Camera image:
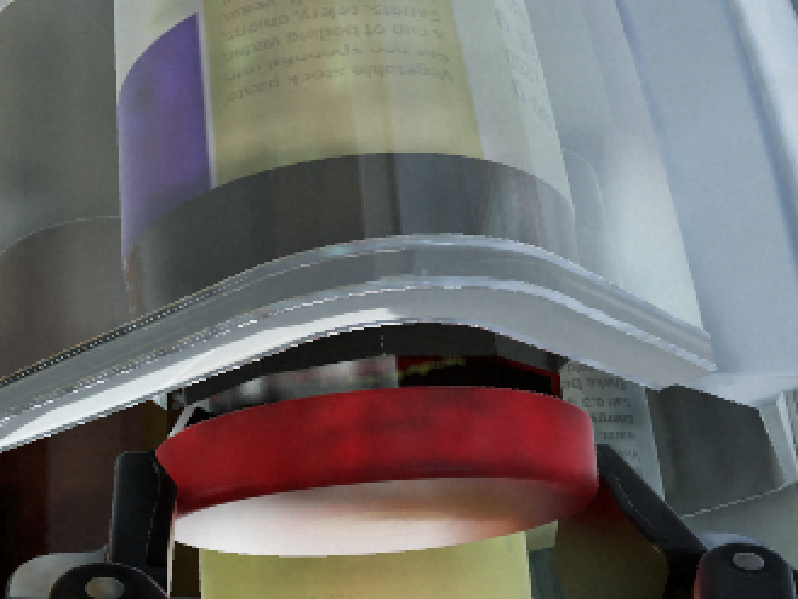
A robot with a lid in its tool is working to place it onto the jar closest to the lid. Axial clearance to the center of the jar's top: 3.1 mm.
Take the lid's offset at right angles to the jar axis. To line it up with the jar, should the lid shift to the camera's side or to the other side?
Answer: the camera's side

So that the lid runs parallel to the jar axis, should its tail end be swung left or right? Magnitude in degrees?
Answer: 1° right

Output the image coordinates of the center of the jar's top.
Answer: (369, 423)

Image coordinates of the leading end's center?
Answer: (373, 449)

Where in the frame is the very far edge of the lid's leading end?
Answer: (376, 491)

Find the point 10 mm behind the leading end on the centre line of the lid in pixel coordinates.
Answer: (377, 517)

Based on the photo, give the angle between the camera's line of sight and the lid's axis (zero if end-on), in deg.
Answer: 77

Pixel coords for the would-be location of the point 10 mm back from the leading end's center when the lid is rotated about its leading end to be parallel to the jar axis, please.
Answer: (378, 517)

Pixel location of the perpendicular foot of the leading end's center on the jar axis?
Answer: (371, 444)

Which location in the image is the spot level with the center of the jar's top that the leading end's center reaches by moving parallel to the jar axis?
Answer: (371, 429)
